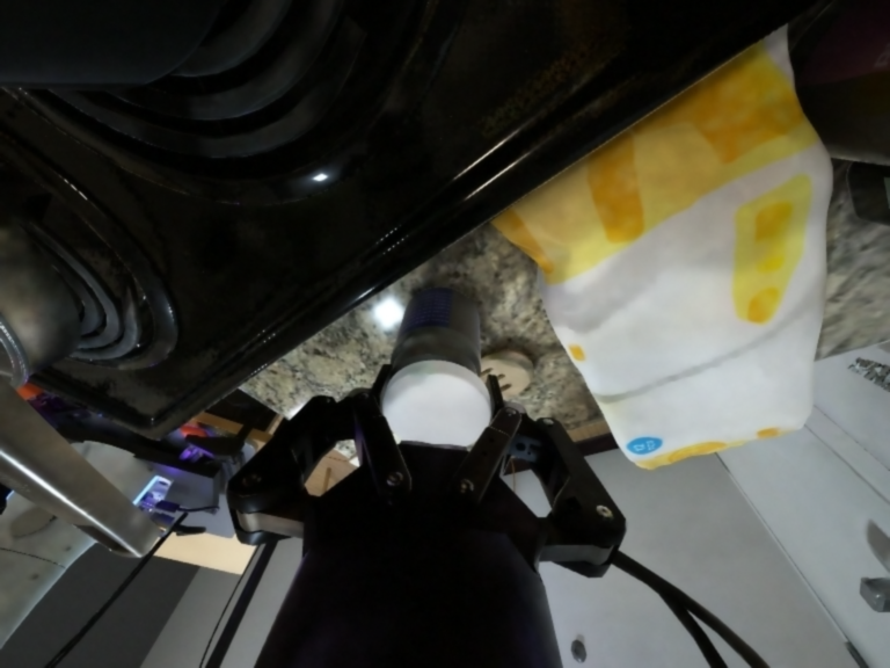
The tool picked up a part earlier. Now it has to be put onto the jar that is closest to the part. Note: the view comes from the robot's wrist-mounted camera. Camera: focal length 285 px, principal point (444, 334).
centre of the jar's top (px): (432, 387)
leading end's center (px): (437, 402)
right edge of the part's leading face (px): (489, 409)
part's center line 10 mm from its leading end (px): (436, 414)
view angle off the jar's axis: 49 deg
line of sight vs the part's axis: 45 deg
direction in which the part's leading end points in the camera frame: [0.06, -0.51, 0.86]
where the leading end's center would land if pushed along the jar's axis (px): (439, 388)
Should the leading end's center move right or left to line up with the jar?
left
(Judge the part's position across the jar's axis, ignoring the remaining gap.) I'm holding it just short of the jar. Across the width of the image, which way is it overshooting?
To the right.
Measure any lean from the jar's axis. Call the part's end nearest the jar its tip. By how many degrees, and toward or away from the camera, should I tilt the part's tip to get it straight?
7 degrees, toward the camera.
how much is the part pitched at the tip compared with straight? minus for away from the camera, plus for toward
-7°
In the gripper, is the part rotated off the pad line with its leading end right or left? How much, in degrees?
right, 1 deg
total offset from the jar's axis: 4 mm
